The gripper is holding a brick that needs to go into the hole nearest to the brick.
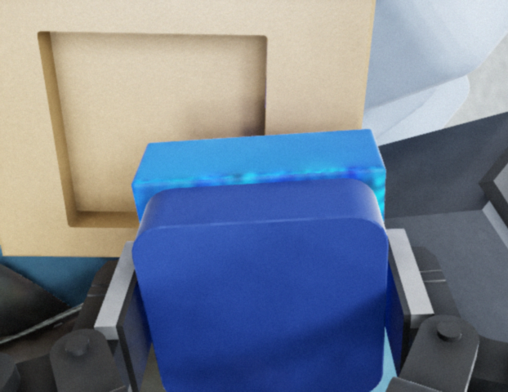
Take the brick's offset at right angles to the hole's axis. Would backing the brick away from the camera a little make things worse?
Yes
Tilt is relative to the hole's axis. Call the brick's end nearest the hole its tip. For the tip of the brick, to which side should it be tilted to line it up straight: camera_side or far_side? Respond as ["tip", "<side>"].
["tip", "far_side"]
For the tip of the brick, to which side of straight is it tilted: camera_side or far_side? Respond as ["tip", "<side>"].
["tip", "camera_side"]
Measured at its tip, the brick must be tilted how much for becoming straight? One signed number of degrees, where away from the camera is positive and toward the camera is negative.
+2°
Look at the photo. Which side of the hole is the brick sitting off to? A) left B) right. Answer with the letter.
B
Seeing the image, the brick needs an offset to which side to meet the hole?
The left
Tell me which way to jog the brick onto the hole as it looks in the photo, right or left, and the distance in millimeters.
Left, 37 millimeters
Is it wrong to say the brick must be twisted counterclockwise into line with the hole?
Yes
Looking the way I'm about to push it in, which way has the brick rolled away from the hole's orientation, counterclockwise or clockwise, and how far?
Counterclockwise, 6°.
